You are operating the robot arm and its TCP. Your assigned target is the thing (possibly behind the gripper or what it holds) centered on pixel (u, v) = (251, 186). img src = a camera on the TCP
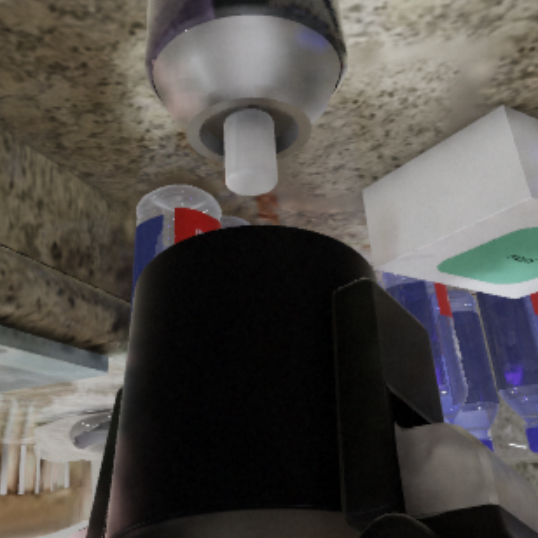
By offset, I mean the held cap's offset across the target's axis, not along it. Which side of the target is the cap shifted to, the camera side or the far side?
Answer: The far side, 3.4 mm.

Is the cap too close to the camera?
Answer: No.

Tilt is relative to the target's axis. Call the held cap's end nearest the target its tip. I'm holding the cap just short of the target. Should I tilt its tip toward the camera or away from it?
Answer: Toward the camera.

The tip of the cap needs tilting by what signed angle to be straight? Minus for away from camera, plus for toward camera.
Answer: +15.0°
